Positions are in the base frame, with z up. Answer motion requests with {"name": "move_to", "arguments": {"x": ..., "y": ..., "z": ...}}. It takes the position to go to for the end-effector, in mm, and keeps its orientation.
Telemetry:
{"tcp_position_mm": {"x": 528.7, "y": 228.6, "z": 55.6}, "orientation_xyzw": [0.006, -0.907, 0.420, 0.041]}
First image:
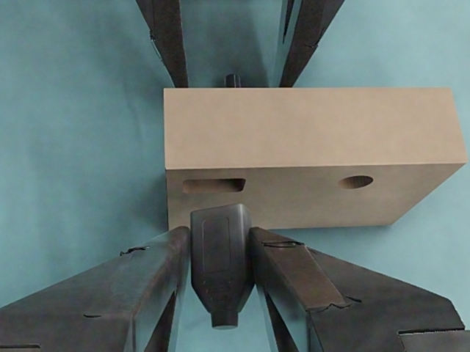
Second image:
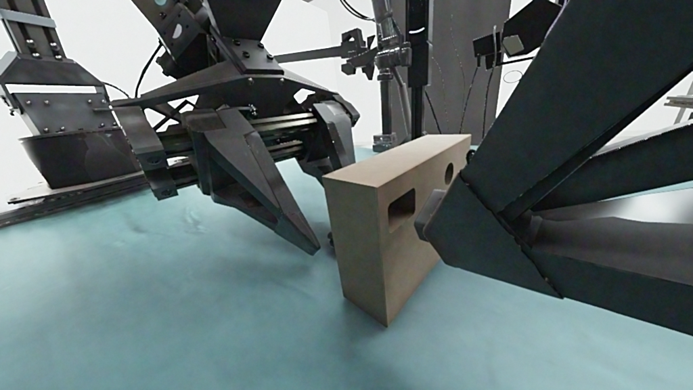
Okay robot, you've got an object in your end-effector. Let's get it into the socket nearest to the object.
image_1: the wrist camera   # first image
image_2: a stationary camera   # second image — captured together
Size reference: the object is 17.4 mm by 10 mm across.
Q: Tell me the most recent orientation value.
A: [0.006, -0.907, 0.420, 0.041]
